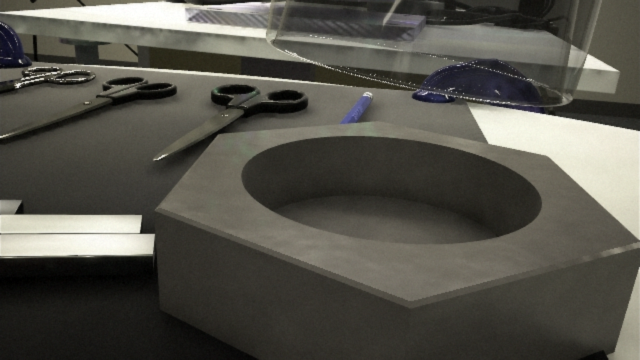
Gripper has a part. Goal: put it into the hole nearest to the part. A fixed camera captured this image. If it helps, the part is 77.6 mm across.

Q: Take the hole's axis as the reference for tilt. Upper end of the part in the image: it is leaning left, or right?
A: right

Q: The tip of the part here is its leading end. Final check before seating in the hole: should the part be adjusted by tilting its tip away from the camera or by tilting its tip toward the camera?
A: It should be adjusted by tilting its tip 2° away from the camera.

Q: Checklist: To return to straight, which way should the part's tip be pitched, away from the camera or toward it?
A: The tip should be pitched 2° away from the camera.

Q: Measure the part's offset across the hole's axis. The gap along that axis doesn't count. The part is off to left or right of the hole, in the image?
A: Right

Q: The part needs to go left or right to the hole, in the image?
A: Left

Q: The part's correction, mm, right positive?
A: -4 mm

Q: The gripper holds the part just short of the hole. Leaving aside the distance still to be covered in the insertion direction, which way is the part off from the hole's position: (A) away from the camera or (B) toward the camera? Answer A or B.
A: B

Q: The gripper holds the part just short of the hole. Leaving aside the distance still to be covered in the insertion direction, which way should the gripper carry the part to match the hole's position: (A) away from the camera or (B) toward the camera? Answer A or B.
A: A

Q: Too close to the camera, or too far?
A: Too close.
